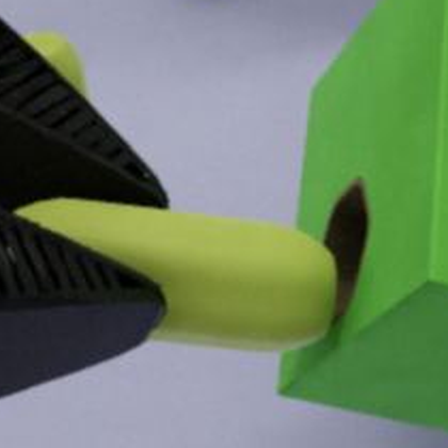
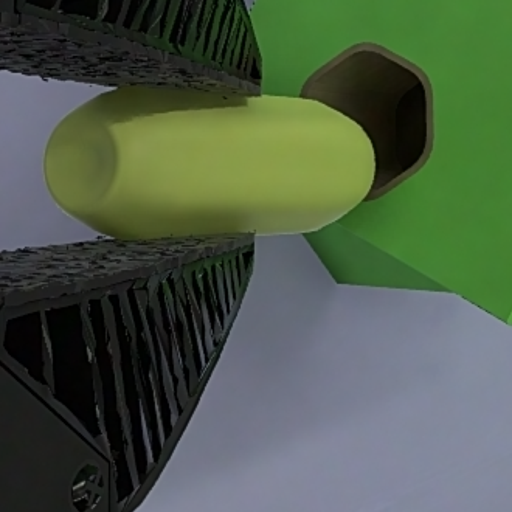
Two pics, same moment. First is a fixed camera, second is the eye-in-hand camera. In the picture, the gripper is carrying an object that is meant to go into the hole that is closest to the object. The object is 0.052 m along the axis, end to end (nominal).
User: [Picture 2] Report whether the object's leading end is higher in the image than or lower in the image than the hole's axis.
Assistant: Lower
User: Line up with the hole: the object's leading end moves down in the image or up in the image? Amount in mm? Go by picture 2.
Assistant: 7 mm up
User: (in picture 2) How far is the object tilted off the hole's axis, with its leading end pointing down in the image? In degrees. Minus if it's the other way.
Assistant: -1
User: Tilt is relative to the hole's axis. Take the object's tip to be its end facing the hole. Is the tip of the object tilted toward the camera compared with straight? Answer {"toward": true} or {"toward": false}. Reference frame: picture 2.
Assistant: {"toward": true}
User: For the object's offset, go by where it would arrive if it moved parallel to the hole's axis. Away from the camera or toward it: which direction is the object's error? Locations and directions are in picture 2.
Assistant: Away from the camera.
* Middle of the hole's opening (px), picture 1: [340, 253]
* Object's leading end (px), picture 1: [328, 295]
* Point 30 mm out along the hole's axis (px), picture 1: [165, 211]
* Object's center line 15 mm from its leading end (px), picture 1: [236, 284]
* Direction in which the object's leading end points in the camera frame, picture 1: [0.99, 0.13, 0.10]
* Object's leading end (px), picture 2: [341, 165]
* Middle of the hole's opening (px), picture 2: [365, 121]
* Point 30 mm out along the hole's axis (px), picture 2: [260, 110]
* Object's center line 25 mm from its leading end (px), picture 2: [232, 164]
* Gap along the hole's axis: 2 mm
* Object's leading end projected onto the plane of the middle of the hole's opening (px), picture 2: [346, 166]
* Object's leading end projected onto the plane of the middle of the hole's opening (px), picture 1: [338, 297]
